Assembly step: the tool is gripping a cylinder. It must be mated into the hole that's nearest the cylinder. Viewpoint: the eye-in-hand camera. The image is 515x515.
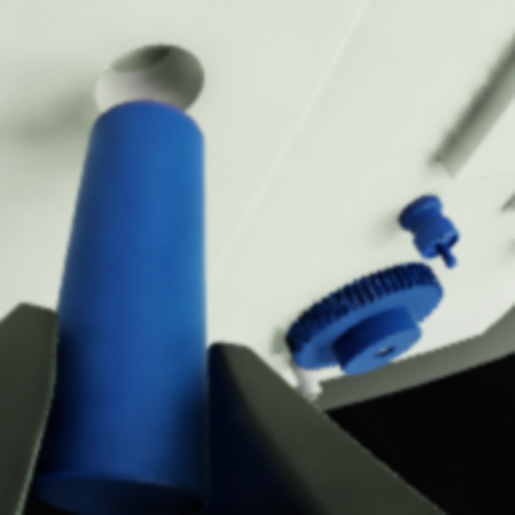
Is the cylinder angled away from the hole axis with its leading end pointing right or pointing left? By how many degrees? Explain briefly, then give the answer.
Leading end at (147, 143)
30 mm back along its center line: (130, 331)
If it were straight, that would be at (213, 336)
The difference has a component of 73.8 px left
At about 9.19 px/mm, that's 73.8 / 9.19 = 8.0 mm
Its back end leans asin(8.0 / 30) = 15° that way, so its leading end points right
Final answer: 15 degrees right
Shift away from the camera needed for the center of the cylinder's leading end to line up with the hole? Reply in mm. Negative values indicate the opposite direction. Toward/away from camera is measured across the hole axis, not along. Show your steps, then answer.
Leading end at (147, 143), hole at (150, 88)
Gap along the axis ≈ 11.3 mm
Pushed straight in, it lands at (130, 89)
Its miss has a component of 6.0 px towards the camera
Scale that way ≈ 4.72 px/mm
Offset = 6.0 / 4.72 = 1.3 mm
Final answer: 1.3
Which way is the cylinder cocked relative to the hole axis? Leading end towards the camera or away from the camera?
away
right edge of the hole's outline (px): (203, 71)
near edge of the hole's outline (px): (138, 48)
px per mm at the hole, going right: 6.5
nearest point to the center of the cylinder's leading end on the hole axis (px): (169, 142)
